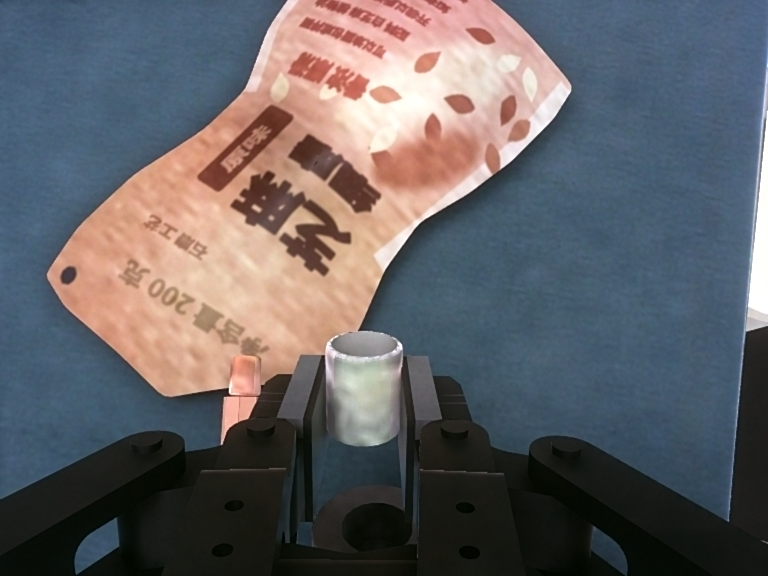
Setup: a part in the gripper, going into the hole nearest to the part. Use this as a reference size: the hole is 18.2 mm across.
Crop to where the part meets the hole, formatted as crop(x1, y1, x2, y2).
crop(190, 256, 510, 576)
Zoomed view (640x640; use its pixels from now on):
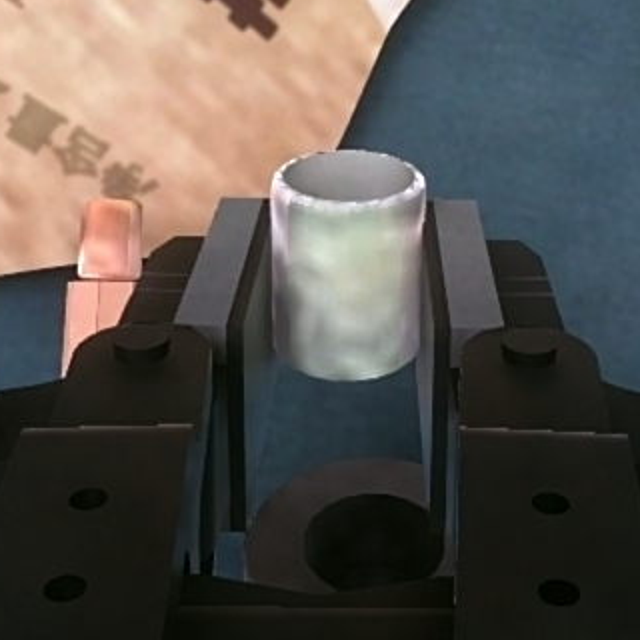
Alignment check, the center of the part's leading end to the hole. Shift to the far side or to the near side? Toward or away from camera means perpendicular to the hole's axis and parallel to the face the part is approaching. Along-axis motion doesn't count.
far side
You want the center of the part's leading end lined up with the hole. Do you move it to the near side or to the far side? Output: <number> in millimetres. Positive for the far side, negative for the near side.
2.3
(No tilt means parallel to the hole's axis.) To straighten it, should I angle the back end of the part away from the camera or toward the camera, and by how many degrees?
Toward the camera, 5.5 degrees
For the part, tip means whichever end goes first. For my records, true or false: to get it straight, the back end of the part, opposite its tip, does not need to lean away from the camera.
True
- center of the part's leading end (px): (346, 345)
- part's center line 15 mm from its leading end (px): (348, 228)
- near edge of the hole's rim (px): (374, 597)
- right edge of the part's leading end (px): (421, 346)
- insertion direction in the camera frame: [-0.01, 0.92, 0.39]
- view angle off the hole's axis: 47.2°
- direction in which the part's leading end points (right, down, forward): [-0.02, 0.95, 0.30]
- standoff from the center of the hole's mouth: 31.8 mm
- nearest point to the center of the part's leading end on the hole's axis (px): (376, 334)
